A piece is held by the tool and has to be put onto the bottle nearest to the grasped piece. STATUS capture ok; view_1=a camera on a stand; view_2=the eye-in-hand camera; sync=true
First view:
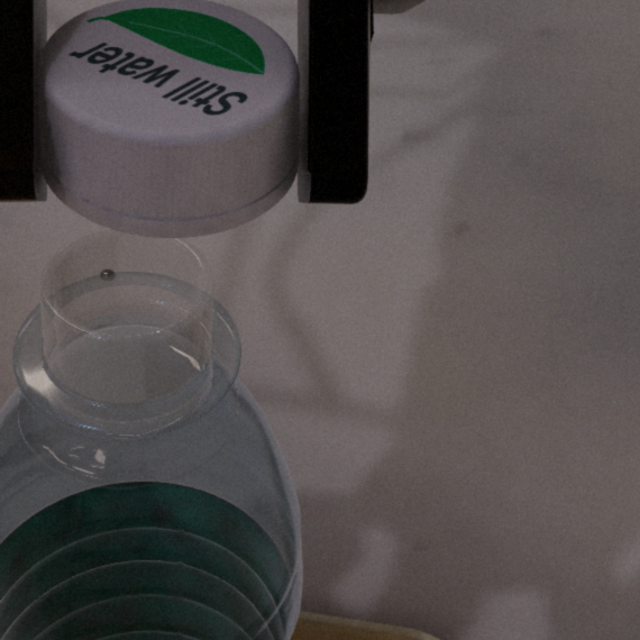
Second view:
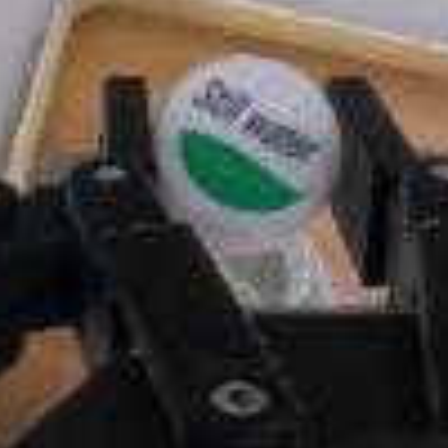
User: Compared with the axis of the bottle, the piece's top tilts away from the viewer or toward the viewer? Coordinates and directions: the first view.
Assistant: Away
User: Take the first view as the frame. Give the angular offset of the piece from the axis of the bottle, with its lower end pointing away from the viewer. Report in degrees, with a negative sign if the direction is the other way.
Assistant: -2
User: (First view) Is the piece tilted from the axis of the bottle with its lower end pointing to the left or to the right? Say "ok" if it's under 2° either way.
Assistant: ok
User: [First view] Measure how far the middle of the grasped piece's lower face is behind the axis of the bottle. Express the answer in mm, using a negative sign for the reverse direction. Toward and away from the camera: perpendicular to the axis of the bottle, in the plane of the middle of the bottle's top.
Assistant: -11
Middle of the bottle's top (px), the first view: (128, 279)
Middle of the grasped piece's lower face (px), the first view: (172, 156)
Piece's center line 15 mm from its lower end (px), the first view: (171, 63)
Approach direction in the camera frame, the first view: [-0.19, 0.72, 0.66]
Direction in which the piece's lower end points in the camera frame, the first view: [-0.17, 0.74, 0.65]
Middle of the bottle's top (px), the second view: (249, 262)
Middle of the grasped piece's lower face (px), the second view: (236, 165)
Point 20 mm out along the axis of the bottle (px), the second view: (263, 241)
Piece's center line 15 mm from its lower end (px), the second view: (248, 143)
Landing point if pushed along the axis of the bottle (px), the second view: (216, 209)
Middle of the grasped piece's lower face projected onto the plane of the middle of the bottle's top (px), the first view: (170, 332)
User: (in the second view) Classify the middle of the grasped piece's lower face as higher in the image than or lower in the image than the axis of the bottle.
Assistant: Higher
